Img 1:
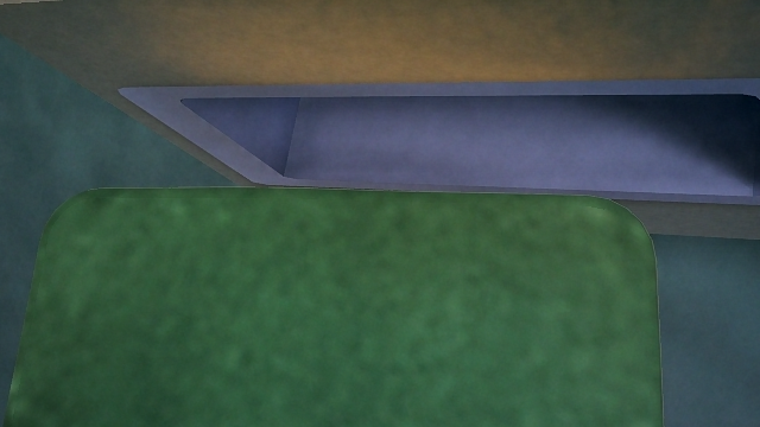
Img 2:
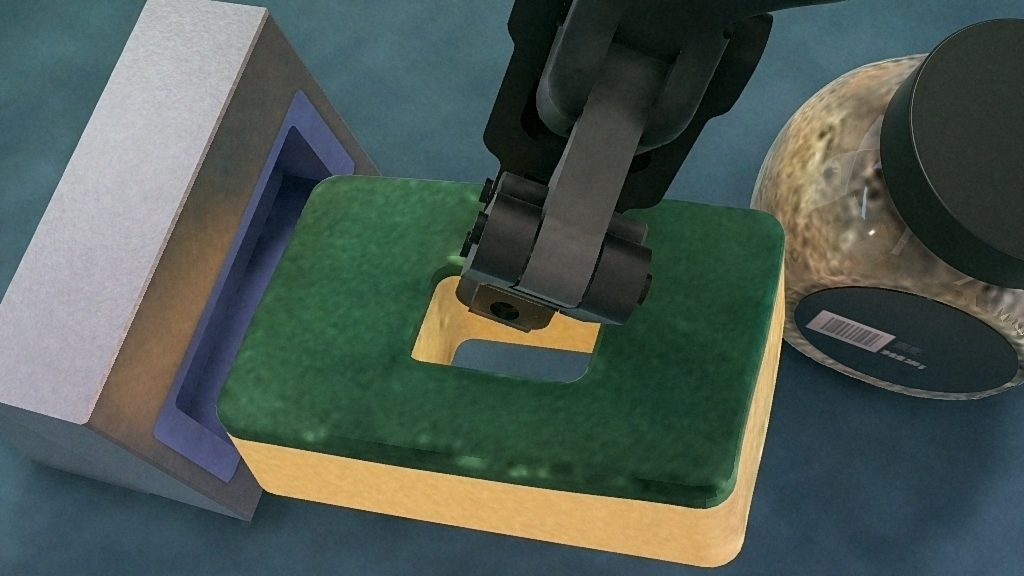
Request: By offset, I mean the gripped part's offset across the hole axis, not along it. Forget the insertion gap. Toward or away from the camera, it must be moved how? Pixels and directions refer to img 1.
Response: Away from the camera
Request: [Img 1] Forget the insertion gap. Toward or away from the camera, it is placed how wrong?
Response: Too much toward the camera
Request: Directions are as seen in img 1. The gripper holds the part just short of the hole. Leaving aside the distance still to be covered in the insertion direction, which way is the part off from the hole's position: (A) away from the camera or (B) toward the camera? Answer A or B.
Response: B
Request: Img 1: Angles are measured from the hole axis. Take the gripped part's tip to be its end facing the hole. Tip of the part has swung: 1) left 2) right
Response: 1
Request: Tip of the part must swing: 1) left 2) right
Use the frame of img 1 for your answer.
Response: 2
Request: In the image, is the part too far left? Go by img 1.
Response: Yes
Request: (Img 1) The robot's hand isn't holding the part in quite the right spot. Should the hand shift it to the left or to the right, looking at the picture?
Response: It should shift it to the right.
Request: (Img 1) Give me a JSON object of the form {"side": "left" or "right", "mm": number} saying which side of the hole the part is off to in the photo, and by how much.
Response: {"side": "left", "mm": 12.1}
